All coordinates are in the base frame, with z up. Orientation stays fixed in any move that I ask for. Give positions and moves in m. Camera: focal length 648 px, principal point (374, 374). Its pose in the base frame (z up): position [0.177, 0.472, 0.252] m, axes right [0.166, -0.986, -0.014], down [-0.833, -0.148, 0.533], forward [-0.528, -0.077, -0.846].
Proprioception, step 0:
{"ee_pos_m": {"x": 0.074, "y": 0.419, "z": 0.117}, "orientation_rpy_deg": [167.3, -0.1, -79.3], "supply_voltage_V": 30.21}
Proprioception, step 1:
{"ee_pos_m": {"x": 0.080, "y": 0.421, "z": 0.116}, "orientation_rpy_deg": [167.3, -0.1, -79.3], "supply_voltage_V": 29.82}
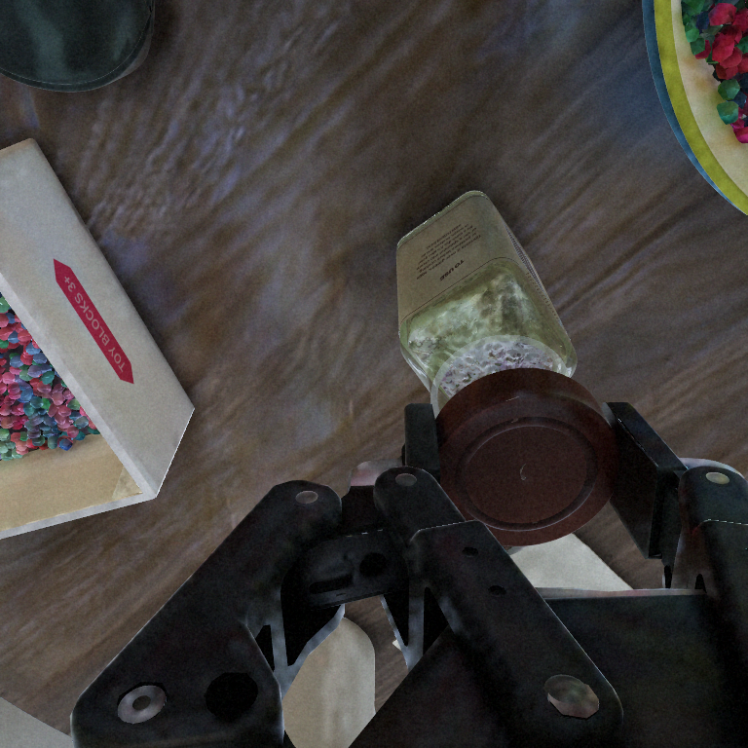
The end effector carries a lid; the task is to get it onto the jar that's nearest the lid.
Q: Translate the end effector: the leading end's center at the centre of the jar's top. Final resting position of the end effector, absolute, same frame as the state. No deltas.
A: {"x": 0.081, "y": 0.422, "z": 0.096}
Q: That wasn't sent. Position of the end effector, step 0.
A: {"x": 0.074, "y": 0.419, "z": 0.117}
